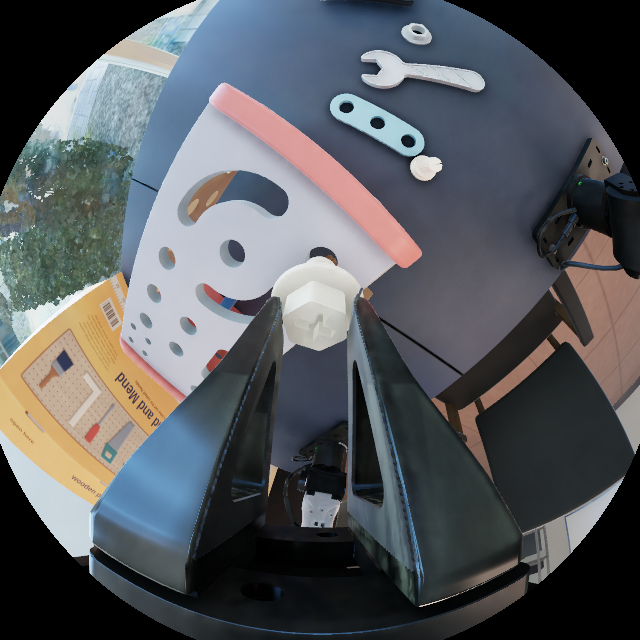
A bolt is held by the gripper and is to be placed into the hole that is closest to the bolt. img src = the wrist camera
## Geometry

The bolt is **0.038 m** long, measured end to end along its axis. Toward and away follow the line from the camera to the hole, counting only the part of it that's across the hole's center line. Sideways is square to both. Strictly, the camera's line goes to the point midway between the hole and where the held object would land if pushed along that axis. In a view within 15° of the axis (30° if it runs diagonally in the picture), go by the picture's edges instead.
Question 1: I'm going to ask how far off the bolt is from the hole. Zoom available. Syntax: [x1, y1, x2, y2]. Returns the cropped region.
[240, 180, 390, 330]
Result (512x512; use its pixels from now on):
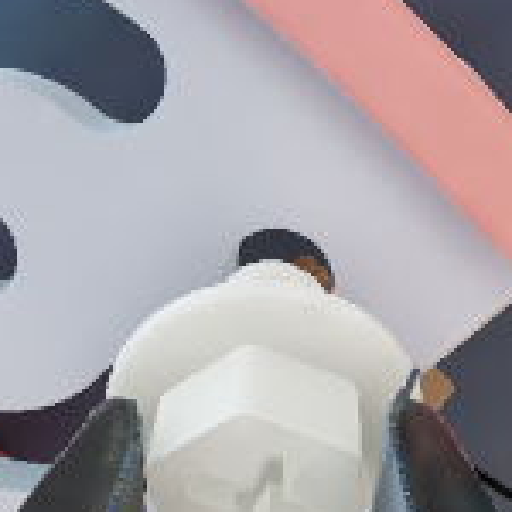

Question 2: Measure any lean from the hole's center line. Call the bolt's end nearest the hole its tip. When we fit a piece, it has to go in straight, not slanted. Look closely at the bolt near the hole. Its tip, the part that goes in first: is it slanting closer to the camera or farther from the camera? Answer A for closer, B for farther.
A

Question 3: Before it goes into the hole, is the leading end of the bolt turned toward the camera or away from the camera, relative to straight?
toward

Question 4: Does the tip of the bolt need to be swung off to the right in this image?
Yes.

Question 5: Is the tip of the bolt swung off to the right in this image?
No.
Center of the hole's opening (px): (277,282)
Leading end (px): (270,300)
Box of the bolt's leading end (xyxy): [220, 256, 319, 342]
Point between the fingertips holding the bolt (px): (264,439)
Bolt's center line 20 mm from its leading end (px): (262,391)
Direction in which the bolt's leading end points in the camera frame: [0.04, -0.67, 0.74]
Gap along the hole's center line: 6 mm
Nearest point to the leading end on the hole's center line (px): (269,297)
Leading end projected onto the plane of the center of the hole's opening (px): (278,285)
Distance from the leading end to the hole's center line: 0 mm
